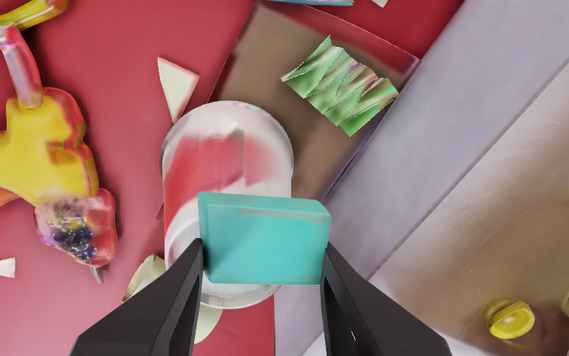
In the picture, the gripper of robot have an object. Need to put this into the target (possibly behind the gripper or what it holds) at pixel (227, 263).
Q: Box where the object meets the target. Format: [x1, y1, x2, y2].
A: [50, 30, 370, 350]
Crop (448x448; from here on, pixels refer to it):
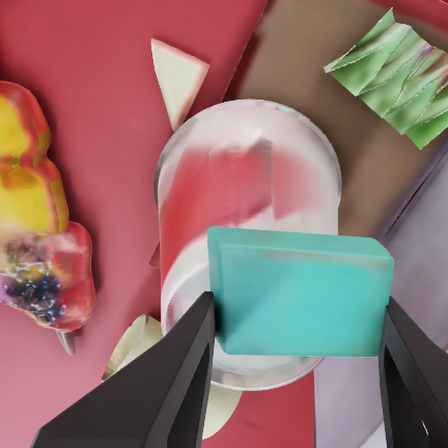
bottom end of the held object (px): (293, 285)
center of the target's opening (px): (248, 326)
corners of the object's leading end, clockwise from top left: (206, 225), (381, 228), (368, 338), (213, 336)
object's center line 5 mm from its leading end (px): (293, 297)
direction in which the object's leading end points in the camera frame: [-0.05, -0.55, 0.83]
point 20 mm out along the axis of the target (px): (243, 375)
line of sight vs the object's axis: 40.3°
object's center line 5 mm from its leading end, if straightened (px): (292, 296)
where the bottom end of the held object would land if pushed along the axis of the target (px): (293, 277)
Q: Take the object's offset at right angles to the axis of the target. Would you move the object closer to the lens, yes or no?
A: No
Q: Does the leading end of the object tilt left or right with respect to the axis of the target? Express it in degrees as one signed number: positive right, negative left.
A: -0.7
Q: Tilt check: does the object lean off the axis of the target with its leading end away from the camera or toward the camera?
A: toward
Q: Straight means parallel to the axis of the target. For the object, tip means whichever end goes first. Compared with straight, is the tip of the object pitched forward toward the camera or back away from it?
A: The tip is pitched forward toward the camera.
